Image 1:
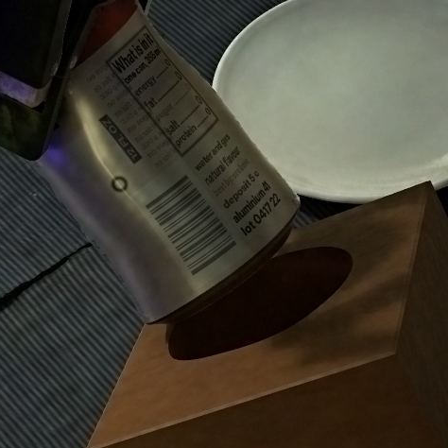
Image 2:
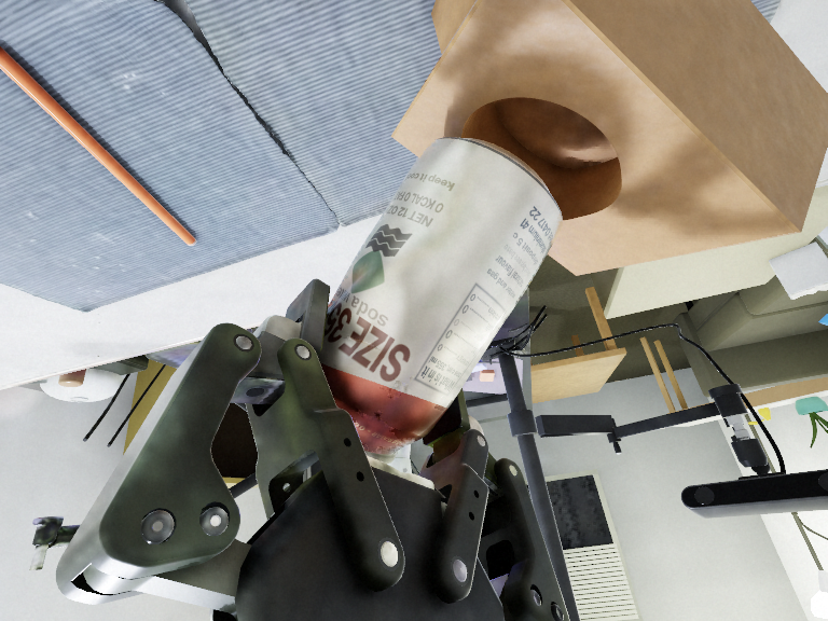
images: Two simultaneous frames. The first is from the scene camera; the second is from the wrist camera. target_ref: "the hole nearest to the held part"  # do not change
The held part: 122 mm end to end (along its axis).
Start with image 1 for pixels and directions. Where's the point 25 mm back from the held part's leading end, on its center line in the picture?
[185, 219]
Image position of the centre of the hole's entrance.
[256, 302]
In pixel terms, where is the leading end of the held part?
[229, 274]
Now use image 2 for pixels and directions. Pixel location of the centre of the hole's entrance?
[536, 169]
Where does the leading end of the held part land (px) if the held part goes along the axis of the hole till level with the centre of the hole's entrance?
[511, 164]
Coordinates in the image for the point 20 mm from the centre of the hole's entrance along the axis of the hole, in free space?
[516, 207]
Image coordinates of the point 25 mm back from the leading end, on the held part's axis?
[469, 229]
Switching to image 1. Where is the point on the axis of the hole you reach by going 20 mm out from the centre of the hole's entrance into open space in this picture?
[231, 253]
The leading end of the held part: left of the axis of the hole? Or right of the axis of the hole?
left
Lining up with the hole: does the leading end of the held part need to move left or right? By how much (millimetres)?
3.9 mm right
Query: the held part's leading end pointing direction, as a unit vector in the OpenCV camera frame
[0.63, 0.76, 0.15]
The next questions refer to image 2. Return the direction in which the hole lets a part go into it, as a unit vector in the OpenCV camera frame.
[0.46, -0.86, 0.22]
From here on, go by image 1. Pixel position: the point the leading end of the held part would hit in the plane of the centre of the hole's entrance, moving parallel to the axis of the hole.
[241, 298]
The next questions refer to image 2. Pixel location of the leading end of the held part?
[502, 181]
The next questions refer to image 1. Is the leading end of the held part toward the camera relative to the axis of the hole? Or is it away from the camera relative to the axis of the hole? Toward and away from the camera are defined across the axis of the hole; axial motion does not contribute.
away
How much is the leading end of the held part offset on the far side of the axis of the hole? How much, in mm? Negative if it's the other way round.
10.3
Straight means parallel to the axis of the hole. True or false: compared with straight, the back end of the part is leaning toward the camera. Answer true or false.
false
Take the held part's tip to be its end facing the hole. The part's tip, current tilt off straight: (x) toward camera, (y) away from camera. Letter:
x
